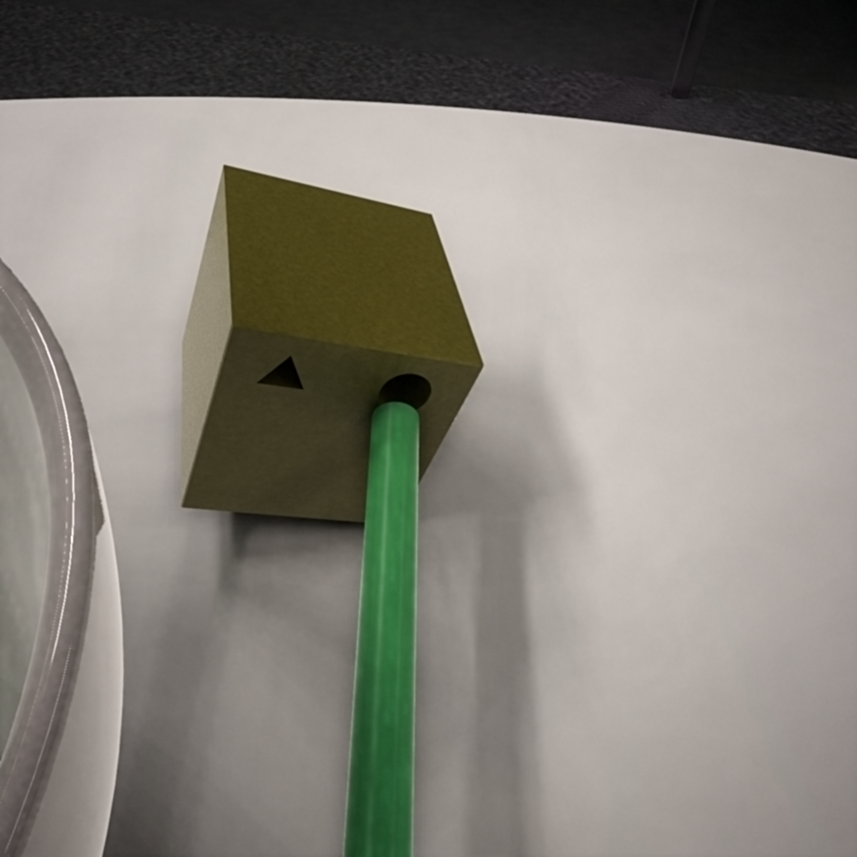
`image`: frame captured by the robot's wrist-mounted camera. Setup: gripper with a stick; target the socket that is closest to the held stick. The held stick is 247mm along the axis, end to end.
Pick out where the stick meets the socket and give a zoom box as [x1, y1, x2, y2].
[270, 330, 490, 550]
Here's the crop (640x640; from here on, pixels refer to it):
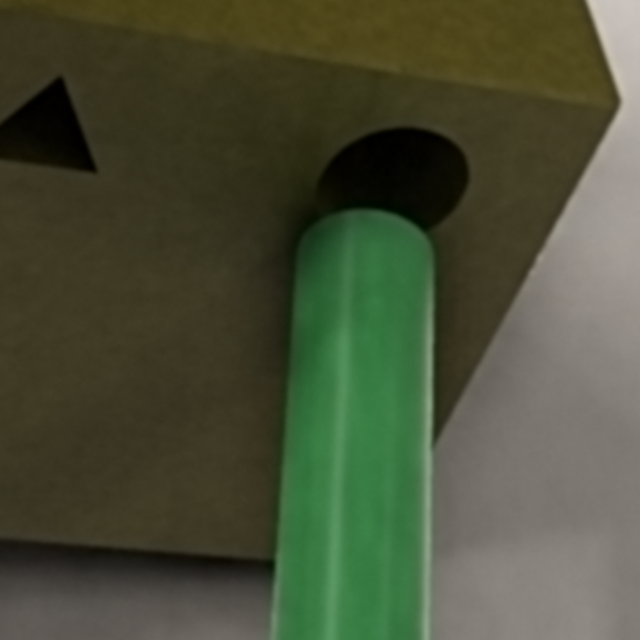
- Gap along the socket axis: 1.0 mm
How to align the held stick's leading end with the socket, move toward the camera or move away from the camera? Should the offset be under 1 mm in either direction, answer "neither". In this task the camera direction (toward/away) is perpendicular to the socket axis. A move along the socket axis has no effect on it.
Toward
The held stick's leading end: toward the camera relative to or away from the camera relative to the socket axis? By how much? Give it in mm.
Away, 4.3 mm
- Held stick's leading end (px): [365, 257]
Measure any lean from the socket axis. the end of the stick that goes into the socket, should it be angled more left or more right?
left
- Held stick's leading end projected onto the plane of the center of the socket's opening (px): [362, 245]
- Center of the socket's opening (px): [392, 186]
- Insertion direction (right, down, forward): [-0.19, -0.72, 0.66]
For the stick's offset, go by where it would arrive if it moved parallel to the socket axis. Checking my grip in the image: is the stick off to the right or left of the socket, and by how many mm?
Left, 2.5 mm
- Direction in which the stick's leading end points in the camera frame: [0.01, -0.74, 0.68]
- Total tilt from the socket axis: 11°
